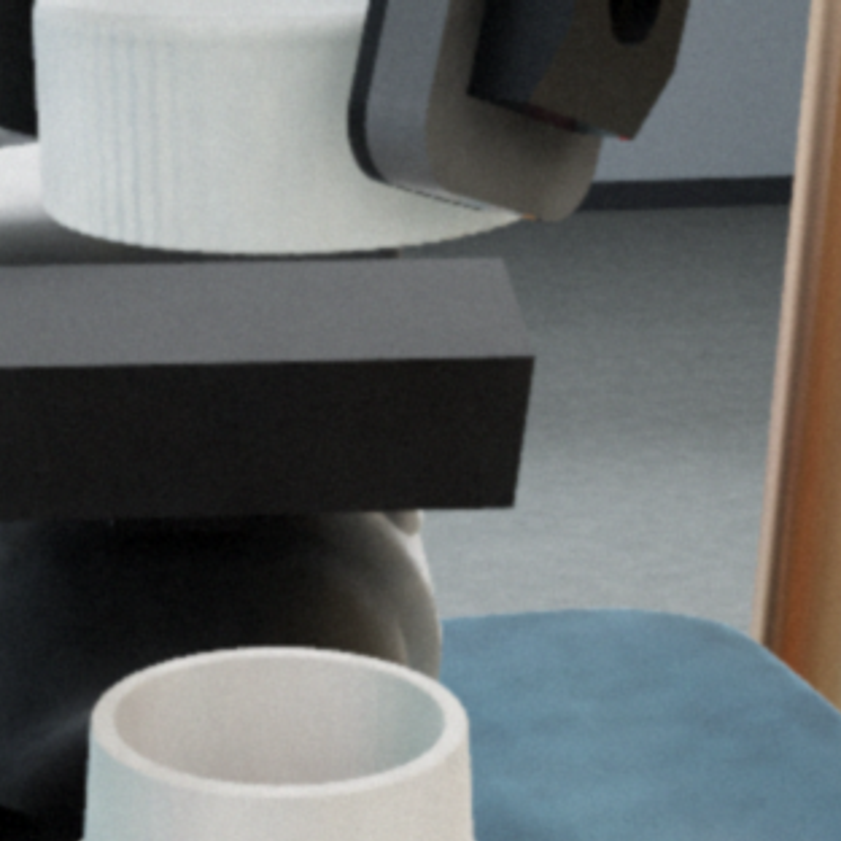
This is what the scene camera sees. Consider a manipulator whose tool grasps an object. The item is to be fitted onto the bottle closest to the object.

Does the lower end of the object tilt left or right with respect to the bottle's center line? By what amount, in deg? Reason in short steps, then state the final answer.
Lower end at (294, 195)
10 mm back along its center line: (292, 69)
If it were straight, that would be at (295, 68)
The difference has a component of 3.1 px left
At about 12.61 px/mm, that's 3.1 / 12.61 = 0.2 mm
Its top leans asin(0.2 / 10) = 1° that way, so its lower end points right
So: 1° right
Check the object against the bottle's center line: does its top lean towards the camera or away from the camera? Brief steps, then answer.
If it were straight, the object would be seen about 81° from end-on
It's seen about 78° from end-on
Its top leans 81 - 78 = 3° towards the camera, so its lower end points away from the camera
So: towards
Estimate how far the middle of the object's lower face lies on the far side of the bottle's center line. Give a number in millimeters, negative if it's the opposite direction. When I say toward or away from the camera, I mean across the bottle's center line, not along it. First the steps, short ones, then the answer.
Lower end at (294, 195), bottle at (279, 713)
Gap along the axis ≈ 44.8 mm
Pushed straight on, it lands at (290, 707)
Its miss has a component of 5.9 px away from the camera
Scale that way ≈ 4.32 px/mm
Offset = 5.9 / 4.32 = 1.4 mm
So: 1.4
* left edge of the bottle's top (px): (89, 711)
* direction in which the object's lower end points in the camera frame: [0.03, 0.92, 0.40]
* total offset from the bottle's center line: 1.7 mm
